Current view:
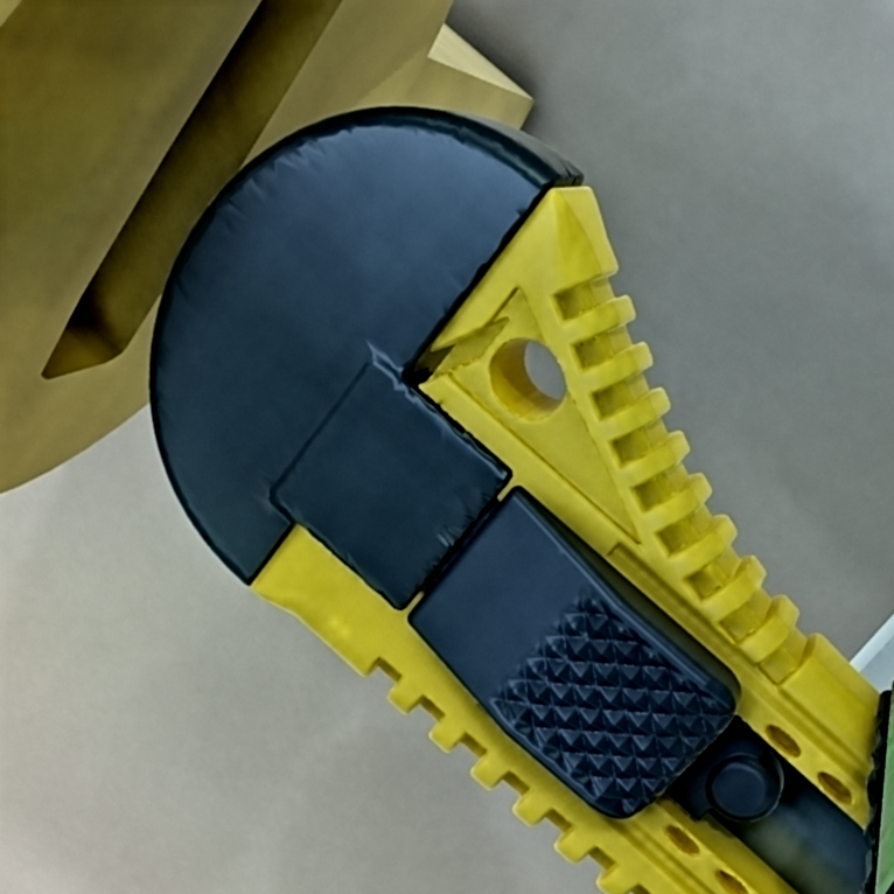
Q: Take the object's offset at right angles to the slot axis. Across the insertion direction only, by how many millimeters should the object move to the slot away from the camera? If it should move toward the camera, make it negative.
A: +8.8 mm
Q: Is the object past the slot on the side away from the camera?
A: No
